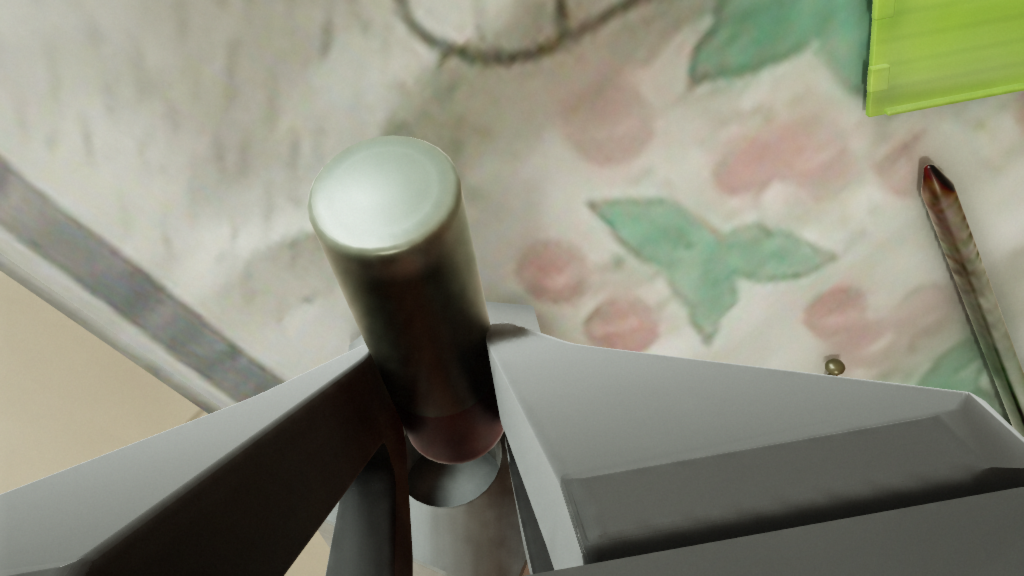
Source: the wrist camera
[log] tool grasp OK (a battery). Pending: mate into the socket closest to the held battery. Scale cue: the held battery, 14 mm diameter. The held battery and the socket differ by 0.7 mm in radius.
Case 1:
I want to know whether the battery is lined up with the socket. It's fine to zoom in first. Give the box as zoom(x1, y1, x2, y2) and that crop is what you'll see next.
zoom(200, 106, 670, 576)
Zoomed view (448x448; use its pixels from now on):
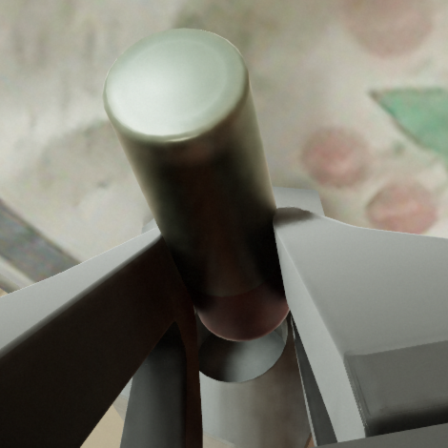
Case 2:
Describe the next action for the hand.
Tilt the battery's back end 3.3 degrees right, pivoting on its leading end. Move the battery 0.0025 m left and 0.0022 m to the near side. Then push it straight in.
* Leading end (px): [245, 300]
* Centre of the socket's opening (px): [234, 331]
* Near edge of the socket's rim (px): [244, 381]
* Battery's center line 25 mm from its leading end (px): [217, 212]
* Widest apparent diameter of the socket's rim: 106 px
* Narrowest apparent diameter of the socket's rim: 97 px
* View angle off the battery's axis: 25.9 degrees
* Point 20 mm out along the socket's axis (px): [221, 270]
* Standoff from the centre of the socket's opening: 0.0048 m
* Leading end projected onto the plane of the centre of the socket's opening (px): [248, 313]
